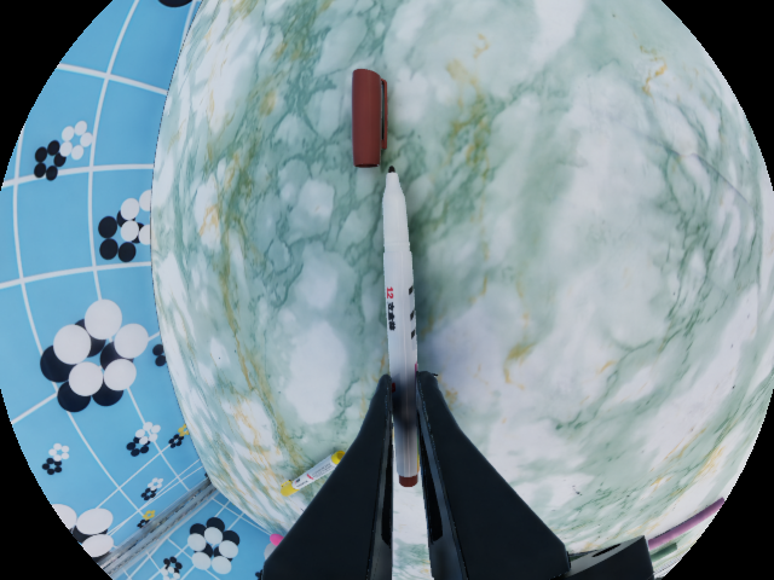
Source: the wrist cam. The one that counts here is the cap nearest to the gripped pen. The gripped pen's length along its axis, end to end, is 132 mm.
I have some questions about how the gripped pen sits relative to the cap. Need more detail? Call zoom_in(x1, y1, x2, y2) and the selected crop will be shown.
zoom_in(320, 110, 450, 240)
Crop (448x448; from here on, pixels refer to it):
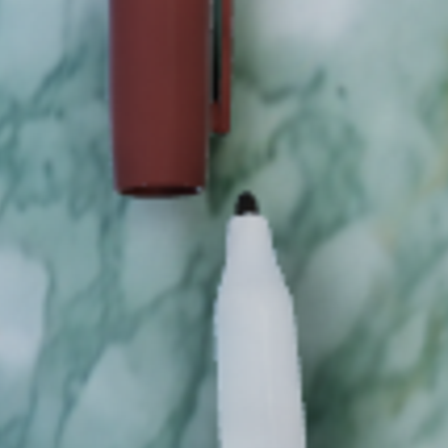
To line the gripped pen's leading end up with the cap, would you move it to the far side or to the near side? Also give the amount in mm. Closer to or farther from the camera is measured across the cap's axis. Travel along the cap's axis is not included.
Hard to tell from this view: somewhere between 1.0 mm to the far side and 14.0 mm to the far side. A closer look or another angle would help.
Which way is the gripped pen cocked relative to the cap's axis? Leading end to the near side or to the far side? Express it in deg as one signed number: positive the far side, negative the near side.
13.8
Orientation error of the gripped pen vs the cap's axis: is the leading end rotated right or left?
left
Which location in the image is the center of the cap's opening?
[160, 191]
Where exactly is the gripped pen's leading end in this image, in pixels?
[245, 192]
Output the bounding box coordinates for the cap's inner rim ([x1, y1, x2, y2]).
[119, 185, 201, 197]
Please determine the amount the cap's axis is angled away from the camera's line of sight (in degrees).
81.2
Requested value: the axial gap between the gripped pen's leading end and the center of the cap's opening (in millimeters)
1.1
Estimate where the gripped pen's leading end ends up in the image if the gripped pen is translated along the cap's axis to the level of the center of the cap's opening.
[245, 182]
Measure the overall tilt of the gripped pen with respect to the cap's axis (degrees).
14.1
